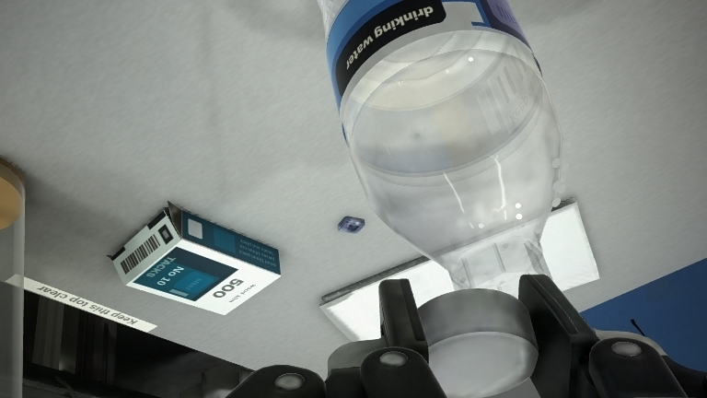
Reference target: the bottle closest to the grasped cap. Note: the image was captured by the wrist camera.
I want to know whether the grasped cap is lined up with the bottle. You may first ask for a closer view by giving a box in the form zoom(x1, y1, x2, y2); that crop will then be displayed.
zoom(250, 18, 630, 398)
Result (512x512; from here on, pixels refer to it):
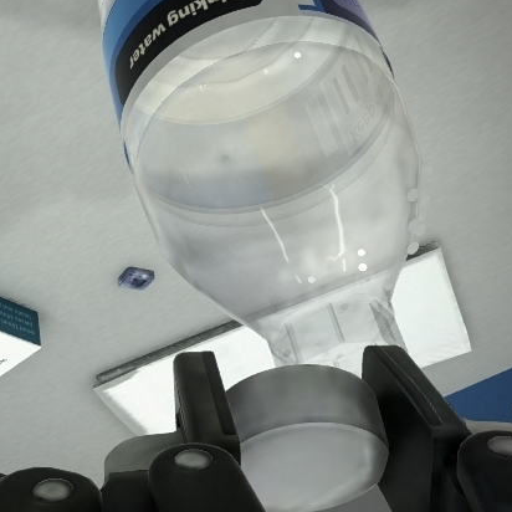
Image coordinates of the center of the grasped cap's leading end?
(291, 412)
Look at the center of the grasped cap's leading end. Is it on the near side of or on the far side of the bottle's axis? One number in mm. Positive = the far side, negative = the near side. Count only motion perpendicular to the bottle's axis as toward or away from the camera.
-8.9
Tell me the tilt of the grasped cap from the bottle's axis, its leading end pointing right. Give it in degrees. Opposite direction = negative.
4.7
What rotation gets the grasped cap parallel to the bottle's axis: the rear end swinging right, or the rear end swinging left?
right
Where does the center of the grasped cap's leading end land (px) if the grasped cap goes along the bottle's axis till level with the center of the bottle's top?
(278, 367)
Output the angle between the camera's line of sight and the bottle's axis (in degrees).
64.3
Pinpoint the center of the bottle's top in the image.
(345, 370)
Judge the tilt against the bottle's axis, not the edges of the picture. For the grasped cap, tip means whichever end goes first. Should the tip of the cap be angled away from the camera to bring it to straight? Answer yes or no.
no
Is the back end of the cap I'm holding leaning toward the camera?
Yes.
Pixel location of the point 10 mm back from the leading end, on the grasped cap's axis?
(301, 462)
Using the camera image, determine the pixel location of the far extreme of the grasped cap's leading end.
(306, 454)
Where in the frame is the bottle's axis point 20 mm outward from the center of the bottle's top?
(379, 469)
